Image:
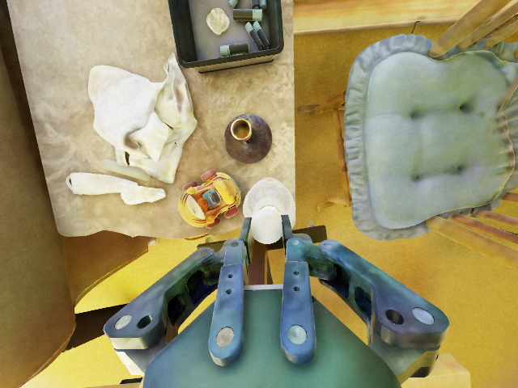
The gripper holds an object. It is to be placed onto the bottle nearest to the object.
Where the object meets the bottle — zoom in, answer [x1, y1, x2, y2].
[210, 160, 310, 260]
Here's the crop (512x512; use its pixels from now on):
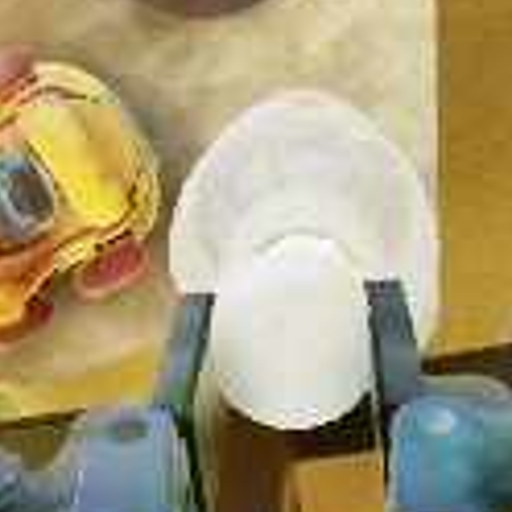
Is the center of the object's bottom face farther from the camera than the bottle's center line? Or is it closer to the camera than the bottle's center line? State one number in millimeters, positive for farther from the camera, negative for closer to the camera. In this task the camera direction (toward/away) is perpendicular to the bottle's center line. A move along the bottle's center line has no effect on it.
+0.2
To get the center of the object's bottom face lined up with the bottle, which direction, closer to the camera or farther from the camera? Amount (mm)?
closer, 0.2 mm
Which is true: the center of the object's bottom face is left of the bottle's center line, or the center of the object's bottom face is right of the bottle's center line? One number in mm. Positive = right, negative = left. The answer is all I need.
-1.7
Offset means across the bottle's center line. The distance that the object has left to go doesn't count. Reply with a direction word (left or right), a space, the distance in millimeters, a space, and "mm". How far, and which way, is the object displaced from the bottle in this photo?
left 1.7 mm
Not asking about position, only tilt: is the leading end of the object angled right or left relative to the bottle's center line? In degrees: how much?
0 degrees
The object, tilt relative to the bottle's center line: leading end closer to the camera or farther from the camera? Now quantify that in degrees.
closer, 5 degrees
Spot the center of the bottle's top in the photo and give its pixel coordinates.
(303,300)
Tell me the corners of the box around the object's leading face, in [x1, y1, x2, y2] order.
[211, 249, 376, 402]
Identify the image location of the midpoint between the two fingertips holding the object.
(295,338)
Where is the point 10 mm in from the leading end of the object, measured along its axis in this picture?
(292,352)
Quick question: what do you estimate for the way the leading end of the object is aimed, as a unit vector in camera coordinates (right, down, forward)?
[0.05, -0.23, 0.97]
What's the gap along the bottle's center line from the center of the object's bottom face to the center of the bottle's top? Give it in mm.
Unclear from this far: roughly 4 to 22 mm. A closer look would settle it.
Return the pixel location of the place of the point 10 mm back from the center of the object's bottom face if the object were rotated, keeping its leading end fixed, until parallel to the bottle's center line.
(292,347)
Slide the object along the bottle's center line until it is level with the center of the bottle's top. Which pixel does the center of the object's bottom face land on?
(293,301)
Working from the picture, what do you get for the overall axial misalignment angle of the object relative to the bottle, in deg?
5 degrees
